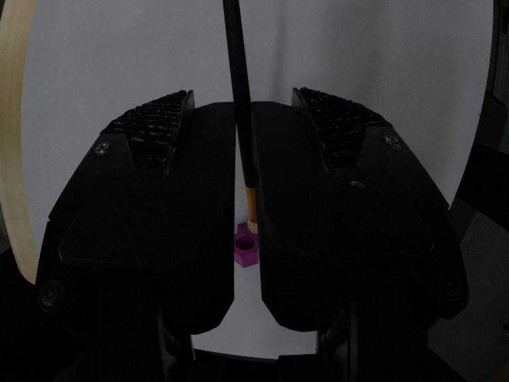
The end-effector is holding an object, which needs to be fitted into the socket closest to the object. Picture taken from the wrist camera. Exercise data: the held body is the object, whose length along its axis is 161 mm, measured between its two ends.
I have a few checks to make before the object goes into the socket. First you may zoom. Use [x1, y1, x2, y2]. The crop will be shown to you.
[190, 180, 290, 280]
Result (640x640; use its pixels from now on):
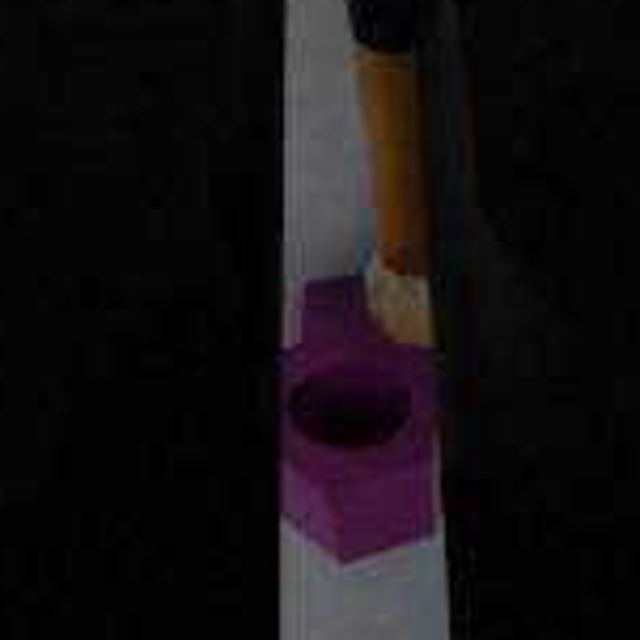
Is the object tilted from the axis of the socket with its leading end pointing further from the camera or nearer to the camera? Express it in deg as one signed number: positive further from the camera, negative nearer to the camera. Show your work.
If it were straight, the object would be seen about 34° from end-on
It's seen about 30° from end-on
Its tail end leans 34 - 30 = 4° nearer to the camera, so its leading end points further from the camera
=> +4
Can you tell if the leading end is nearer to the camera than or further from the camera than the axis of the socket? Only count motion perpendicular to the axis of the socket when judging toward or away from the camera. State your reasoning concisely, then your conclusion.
Leading end at [426, 327], socket at [349, 405]
Gap along the axis ≈ 11.3 mm
Pushed straight in, it lands at [432, 381]
Its miss has a component of 12.4 px further from the camera
Scale that way ≈ 7.42 px/mm
Offset = 12.4 / 7.42 = 1.7 mm
=> further
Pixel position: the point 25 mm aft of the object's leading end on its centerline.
[411, 199]
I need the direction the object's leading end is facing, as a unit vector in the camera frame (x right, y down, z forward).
[0.07, 0.62, 0.78]
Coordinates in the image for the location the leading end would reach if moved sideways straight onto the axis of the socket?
[339, 352]
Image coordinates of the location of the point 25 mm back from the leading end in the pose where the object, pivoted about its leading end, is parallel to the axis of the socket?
[412, 185]
